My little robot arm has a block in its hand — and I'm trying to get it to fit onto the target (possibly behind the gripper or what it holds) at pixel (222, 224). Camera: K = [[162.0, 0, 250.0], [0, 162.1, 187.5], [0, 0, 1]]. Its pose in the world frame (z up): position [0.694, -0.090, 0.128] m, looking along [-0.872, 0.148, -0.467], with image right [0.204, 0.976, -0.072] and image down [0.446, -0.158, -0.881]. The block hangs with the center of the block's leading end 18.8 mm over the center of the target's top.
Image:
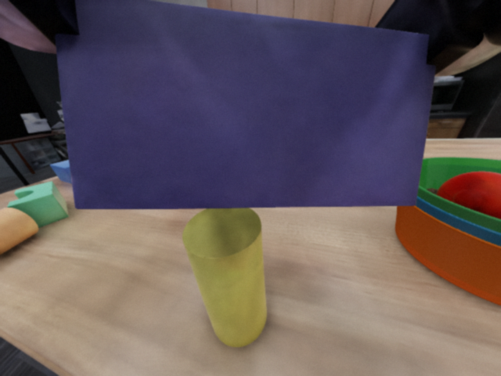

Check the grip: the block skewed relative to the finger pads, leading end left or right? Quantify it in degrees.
left, 1°
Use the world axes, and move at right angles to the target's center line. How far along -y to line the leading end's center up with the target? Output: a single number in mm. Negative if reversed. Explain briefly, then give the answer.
Move right ≈ -14.7 mm, along [0.05, 1.00, 0.00]
Move farther from the camera ≈ 0.2 mm, along [-1.00, 0.05, 0.00]
y: -14.7 × 1.0 + 0.2 × 0.05 = -14.7 mm
Answer: 14.7
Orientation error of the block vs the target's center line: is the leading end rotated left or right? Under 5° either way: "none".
left
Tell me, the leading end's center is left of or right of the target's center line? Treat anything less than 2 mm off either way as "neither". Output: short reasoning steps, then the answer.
Leading end at x=249, y=187, target at x=222, y=224
Gap along the axis ≈ 18.8 mm
Pushed straight on, it lands at x=252, y=220
Its miss has a component of 29.8 px right
Scale that way ≈ 2.02 px/mm
Offset = 29.8 / 2.02 = 14.8 mm
Answer: right
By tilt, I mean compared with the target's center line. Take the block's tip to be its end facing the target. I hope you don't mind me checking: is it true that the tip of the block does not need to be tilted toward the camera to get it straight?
Yes
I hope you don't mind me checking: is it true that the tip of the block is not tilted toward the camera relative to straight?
No
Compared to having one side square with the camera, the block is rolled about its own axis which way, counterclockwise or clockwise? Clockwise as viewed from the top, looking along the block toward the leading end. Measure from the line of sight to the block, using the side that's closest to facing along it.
counterclockwise
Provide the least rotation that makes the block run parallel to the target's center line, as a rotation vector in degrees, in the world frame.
[9, 19, 0]
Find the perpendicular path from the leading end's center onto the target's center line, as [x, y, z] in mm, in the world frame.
[-0.9, -14.7, 0.0]
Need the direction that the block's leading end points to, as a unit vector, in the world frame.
[0.33, -0.15, -0.93]
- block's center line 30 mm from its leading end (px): x=250, y=117
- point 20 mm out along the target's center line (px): x=215, y=189
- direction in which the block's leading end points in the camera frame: [-0.01, 0.99, 0.13]
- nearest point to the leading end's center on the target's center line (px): x=216, y=191
